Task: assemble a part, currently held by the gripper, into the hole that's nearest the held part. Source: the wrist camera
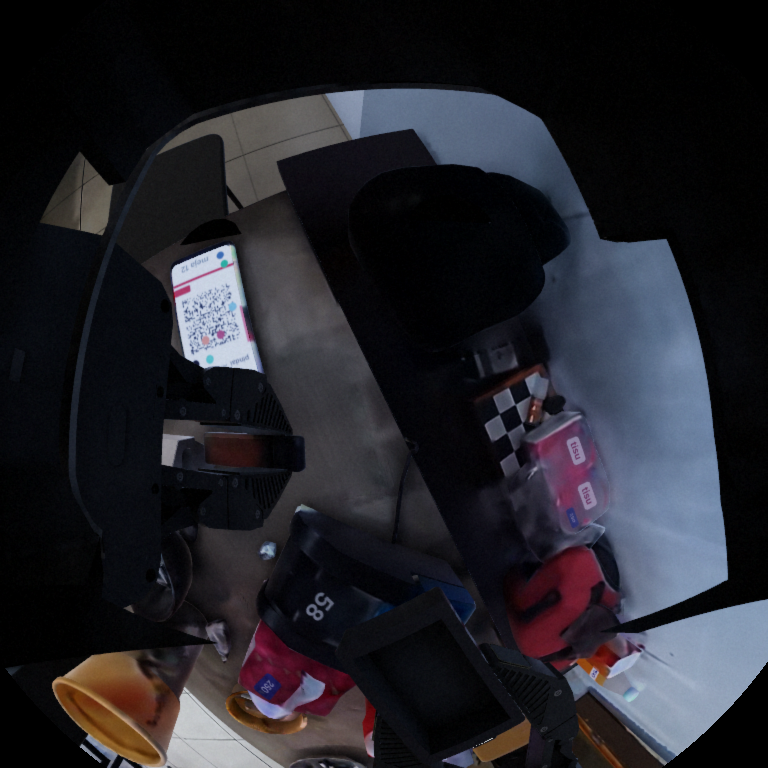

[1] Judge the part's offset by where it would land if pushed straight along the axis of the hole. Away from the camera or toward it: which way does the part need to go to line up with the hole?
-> toward

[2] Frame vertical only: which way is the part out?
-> Toward the top

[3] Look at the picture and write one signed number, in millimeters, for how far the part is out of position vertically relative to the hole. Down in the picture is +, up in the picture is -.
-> -16.7 mm

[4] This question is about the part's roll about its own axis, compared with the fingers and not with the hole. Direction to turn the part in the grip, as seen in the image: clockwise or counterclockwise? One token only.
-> clockwise

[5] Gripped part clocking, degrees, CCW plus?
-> +8°

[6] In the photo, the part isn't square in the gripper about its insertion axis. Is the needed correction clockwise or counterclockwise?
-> Clockwise

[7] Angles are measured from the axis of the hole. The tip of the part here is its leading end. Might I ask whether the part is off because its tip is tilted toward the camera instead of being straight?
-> No
